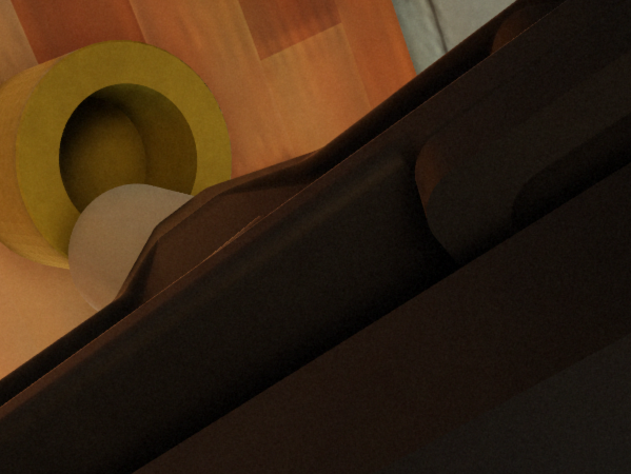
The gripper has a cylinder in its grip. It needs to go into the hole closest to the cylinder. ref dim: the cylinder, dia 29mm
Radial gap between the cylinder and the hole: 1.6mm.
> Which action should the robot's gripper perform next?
Swing the cylinder's back end 5.4° toward the top of the picture and 6.5° away from the viewer, pivoting on its leading end. Shift the cylinder 1.95 cm toward the top of the picture. Then slide it straight in.

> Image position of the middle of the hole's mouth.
[130, 160]

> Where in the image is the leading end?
[135, 252]

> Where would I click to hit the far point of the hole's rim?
[197, 162]

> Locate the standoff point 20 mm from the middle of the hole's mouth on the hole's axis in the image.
[172, 156]

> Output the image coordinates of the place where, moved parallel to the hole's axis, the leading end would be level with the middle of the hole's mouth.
[126, 251]

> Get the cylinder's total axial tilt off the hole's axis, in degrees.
8.4
